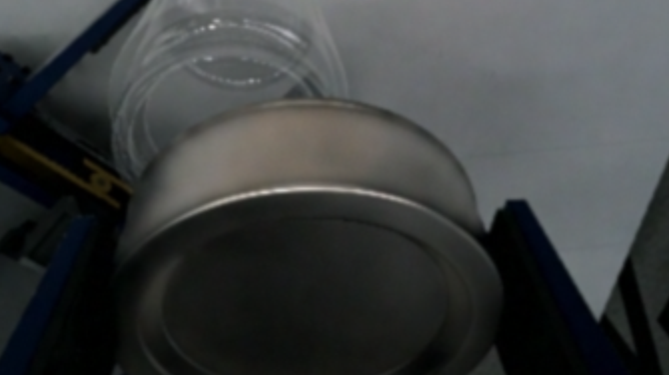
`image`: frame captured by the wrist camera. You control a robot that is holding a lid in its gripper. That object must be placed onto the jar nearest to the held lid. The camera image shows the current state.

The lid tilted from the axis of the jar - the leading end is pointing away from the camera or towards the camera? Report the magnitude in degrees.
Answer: Towards, 2.1°

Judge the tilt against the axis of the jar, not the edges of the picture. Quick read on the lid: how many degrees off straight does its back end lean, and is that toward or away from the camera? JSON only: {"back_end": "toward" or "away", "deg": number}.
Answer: {"back_end": "away", "deg": 2.1}

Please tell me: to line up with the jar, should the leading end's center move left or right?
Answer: Left

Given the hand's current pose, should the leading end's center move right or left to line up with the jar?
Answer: Left

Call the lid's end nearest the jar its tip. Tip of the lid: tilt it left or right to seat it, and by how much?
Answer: Left by 4.2°

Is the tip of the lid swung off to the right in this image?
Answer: Yes.
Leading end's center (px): (304, 238)
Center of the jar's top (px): (228, 154)
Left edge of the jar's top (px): (111, 158)
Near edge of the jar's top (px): (223, 53)
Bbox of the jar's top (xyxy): [112, 54, 339, 234]
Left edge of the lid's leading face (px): (130, 238)
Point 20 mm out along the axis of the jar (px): (223, 208)
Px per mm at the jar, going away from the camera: 2.9
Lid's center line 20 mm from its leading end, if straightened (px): (315, 329)
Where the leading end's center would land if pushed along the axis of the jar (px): (294, 149)
